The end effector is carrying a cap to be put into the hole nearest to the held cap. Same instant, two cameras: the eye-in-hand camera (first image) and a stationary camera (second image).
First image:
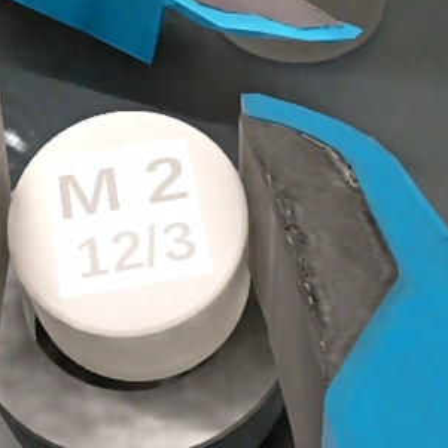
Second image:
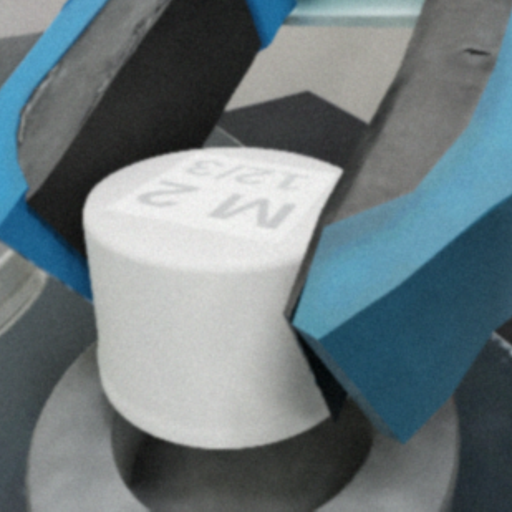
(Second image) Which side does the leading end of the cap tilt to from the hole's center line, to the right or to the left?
Left
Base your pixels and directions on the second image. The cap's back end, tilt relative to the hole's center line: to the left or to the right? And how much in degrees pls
Right, 5.2 degrees
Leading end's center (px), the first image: (140, 268)
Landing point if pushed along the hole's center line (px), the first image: (143, 290)
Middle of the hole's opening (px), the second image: (246, 401)
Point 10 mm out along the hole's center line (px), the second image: (240, 357)
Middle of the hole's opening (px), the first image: (131, 281)
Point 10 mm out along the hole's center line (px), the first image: (127, 259)
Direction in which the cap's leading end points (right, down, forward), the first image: [0.08, 0.50, 0.86]
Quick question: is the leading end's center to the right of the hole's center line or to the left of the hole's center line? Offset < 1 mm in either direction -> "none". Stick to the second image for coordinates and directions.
none
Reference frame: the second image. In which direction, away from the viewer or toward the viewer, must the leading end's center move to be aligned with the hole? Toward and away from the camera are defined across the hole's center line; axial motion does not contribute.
Toward
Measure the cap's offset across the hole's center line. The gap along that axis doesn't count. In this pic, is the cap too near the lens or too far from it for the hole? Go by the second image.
Too far
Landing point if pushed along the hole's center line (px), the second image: (240, 387)
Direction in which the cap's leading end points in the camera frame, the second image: [-0.03, 0.90, 0.43]
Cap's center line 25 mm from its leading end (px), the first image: (127, 219)
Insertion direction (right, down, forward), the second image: [0.04, 0.86, 0.52]
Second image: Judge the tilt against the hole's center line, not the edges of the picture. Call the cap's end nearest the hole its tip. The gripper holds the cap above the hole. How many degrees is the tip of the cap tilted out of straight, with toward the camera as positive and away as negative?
+4.6°
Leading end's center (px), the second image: (234, 344)
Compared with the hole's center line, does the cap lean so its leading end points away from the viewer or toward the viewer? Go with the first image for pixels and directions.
Away
